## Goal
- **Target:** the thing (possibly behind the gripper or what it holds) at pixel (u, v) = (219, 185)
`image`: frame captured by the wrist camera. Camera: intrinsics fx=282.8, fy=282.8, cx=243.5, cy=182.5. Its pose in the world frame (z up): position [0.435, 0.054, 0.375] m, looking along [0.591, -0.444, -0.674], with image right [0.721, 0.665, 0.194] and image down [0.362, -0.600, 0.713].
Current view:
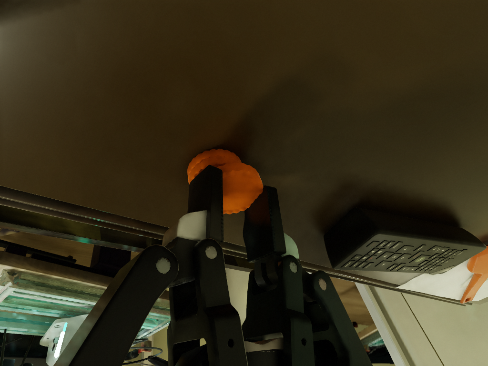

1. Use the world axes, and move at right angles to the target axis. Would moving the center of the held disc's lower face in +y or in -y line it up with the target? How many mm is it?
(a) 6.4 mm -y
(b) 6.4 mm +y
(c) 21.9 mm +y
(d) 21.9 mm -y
a
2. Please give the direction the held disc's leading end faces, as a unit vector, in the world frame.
[0.00, -0.05, -1.00]
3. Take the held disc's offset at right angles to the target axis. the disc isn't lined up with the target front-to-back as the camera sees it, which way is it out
forward, toward the camera
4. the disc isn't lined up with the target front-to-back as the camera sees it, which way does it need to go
back, away from the camera
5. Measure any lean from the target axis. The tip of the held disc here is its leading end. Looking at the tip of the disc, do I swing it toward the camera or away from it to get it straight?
Toward
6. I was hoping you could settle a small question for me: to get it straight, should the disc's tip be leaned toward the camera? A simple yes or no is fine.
Yes
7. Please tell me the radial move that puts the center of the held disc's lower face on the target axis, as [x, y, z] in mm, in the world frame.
[-2.5, -6.4, 0.0]
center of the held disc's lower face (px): [231, 185]
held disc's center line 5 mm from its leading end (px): [233, 191]
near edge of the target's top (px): [214, 164]
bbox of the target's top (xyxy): [189, 164, 247, 204]
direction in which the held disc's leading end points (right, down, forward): [-0.22, -0.68, 0.70]
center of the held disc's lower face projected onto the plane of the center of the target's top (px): [230, 180]
